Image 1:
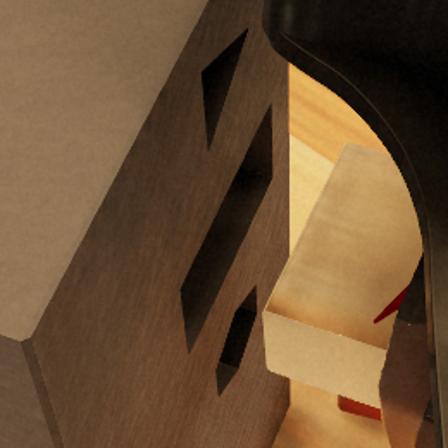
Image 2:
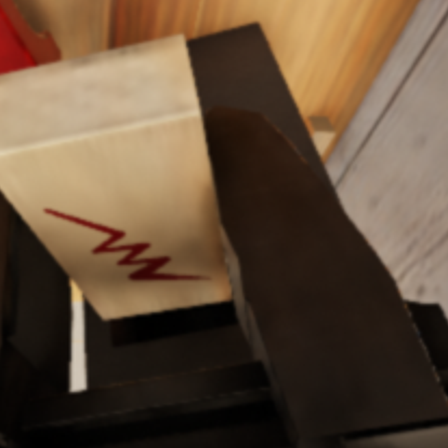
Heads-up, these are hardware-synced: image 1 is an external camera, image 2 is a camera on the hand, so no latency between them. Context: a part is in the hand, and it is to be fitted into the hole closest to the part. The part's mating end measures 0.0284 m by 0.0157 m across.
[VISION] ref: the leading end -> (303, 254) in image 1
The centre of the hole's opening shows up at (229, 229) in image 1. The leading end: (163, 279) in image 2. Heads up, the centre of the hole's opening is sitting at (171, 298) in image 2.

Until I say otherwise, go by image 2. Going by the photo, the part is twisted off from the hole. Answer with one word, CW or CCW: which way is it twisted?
CW
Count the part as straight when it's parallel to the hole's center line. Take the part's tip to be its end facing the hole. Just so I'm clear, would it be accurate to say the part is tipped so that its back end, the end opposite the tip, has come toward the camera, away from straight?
Yes
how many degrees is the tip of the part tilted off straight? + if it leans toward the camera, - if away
-3.7°
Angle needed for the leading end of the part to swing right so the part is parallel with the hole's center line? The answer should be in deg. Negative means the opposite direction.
0.3
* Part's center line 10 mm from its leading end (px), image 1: (376, 277)
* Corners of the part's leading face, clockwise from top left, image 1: (342, 139), (344, 207), (265, 370), (257, 308)
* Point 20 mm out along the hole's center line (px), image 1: (373, 276)
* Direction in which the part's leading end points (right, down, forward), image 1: [-0.88, -0.29, 0.38]
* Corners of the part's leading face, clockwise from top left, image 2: (101, 258), (219, 238), (233, 302), (104, 321)
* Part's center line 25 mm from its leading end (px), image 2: (141, 226)
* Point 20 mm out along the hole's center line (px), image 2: (154, 259)
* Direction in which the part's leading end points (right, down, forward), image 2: [0.21, 0.56, 0.80]
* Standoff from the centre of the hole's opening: 10.5 mm
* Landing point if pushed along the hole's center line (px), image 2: (171, 298)
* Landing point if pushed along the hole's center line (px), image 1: (229, 230)
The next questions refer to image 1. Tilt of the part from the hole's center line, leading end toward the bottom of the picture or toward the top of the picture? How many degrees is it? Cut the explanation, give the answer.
0.8° down
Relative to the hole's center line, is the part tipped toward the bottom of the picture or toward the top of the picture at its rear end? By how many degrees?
0.8° up
